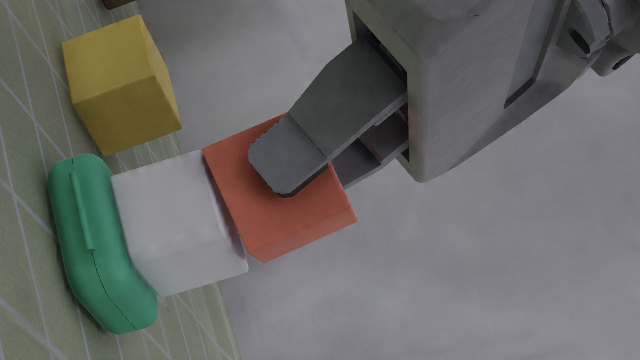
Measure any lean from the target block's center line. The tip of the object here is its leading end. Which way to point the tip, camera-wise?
Away from the camera.
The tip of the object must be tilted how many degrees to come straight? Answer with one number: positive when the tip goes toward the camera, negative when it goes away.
-1.8°
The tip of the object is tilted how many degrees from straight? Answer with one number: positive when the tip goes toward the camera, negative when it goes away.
+1.8°
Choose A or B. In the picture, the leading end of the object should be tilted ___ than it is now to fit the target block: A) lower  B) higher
B
